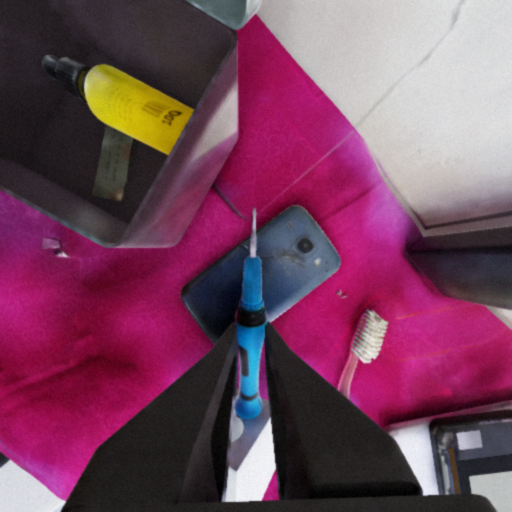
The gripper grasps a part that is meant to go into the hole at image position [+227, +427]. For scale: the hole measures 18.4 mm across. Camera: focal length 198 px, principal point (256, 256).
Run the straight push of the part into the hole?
Not yet. Swing the part's back end 16° further from the camera, pivoting on its leading end. Shift the part 12 mm to the left and 10 mm nearer to the camera. Then guide it straight in.
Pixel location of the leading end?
(248, 405)
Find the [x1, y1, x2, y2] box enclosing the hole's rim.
[210, 414, 243, 443]
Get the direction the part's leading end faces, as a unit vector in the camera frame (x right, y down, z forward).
[-0.03, 0.96, 0.28]
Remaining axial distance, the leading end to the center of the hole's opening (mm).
4 mm
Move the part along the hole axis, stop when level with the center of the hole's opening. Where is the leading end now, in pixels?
(248, 412)
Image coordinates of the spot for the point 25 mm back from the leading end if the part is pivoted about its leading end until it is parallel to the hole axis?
(249, 365)
